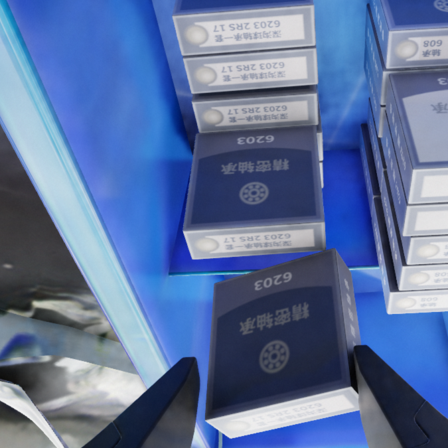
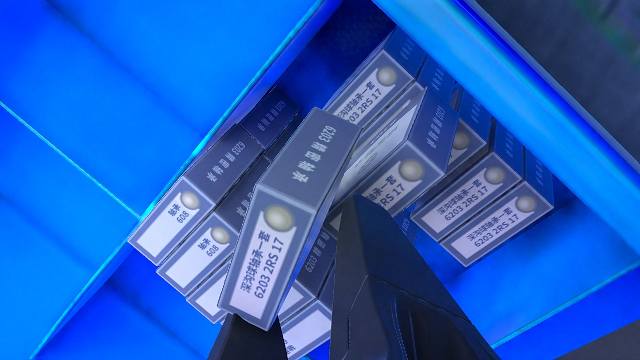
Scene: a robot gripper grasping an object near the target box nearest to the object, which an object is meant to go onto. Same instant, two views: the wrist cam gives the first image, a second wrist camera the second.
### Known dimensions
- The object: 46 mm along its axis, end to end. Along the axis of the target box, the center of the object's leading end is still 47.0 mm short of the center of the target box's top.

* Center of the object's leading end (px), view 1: (282,277)
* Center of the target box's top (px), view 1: (268,179)
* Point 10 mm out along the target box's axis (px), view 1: (268,198)
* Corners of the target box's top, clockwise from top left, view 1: (209,169), (323,162), (324,189), (215,196)
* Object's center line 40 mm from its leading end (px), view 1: (286,395)
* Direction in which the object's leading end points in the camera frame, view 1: [-0.04, -0.66, 0.75]
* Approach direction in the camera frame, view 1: [-0.03, -0.68, 0.74]
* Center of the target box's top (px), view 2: (358,104)
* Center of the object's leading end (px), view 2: (316,175)
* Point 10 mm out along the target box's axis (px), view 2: (351,115)
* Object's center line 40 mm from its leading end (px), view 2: (270,251)
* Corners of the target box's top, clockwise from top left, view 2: (382,47), (416,79), (337,155), (306,128)
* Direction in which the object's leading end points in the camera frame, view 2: [0.29, -0.50, 0.82]
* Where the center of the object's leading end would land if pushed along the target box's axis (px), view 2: (352,116)
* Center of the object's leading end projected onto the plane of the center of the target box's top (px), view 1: (280,176)

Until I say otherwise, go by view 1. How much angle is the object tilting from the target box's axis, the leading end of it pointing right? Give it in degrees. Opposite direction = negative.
-1

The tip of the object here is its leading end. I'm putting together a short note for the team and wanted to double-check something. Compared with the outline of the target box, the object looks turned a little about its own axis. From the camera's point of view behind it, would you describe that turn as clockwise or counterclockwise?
Counterclockwise

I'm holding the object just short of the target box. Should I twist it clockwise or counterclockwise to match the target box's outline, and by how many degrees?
Clockwise, 20 degrees.

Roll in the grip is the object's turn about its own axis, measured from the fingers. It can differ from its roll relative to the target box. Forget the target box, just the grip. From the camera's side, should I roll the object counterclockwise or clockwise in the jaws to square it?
clockwise

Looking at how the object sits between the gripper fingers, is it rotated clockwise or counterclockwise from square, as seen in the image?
Counterclockwise

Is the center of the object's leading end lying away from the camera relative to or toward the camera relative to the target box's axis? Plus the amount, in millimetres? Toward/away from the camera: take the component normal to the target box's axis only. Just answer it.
Toward, 2 mm

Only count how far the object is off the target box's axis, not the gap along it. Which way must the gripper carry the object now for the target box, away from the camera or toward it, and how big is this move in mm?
Away from the camera, 2 mm.

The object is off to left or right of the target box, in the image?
Right
